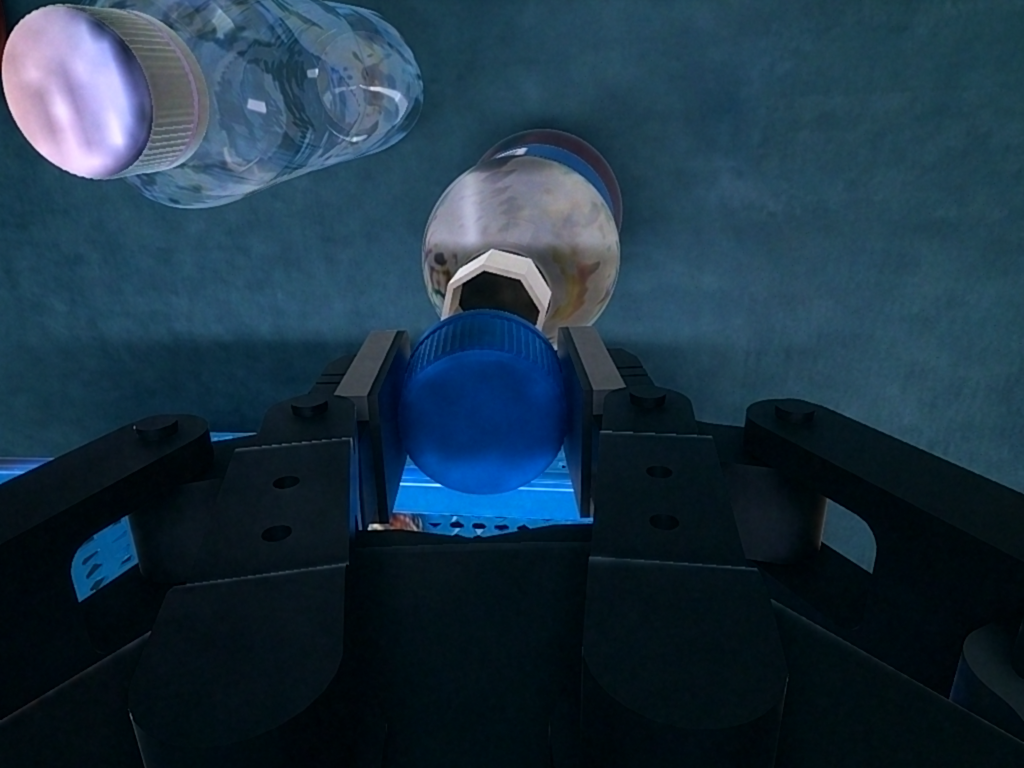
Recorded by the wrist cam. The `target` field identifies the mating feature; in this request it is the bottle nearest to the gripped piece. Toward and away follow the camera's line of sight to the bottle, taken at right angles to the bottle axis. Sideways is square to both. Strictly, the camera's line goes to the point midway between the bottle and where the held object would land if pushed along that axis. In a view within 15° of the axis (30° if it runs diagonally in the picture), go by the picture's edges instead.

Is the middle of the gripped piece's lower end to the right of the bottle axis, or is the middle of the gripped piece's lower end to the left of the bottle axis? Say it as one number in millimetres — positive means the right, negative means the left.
4.0
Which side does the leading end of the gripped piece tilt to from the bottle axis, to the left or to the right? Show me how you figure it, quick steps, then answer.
Leading end at (484, 382)
10 mm back along its center line: (483, 406)
If it were straight, that would be at (475, 404)
The difference has a component of 7.9 px to the right
At about 5.48 px/mm, that's 7.9 / 5.48 = 1.4 mm
Its tail end leans asin(1.4 / 10) = 8° that way, so its leading end points to the left
So: Left
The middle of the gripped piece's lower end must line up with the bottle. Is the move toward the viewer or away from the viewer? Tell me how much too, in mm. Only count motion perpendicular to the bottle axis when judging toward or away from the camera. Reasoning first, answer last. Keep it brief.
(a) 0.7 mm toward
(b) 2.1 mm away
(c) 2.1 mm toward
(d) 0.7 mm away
Leading end at (484, 382), bottle at (492, 317)
Gap along the axis ≈ 30.3 mm
Pushed straight on, it lands at (505, 331)
Its miss has a component of 8.6 px away from the viewer
Scale that way ≈ 4.02 px/mm
Offset = 8.6 / 4.02 = 2.1 mm
So: c
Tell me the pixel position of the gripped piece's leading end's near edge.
(514, 314)
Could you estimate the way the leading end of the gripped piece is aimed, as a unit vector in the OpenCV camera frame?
[-0.02, -0.43, 0.90]
